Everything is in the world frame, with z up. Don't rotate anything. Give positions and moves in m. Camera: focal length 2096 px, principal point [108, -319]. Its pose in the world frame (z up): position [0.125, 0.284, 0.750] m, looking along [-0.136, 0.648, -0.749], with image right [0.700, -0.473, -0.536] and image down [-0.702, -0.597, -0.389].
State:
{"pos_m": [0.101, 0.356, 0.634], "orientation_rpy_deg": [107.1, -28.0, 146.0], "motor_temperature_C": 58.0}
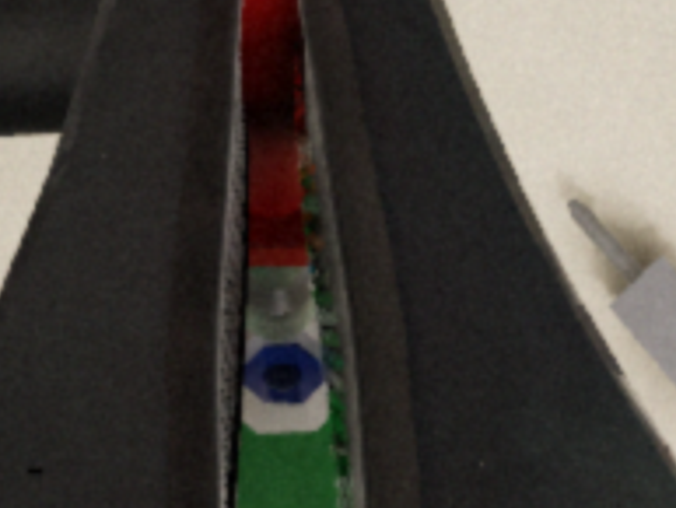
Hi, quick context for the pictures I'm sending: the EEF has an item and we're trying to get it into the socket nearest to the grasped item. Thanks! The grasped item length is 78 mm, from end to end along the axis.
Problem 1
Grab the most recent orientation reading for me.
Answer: [107.1, -28.0, 146.0]
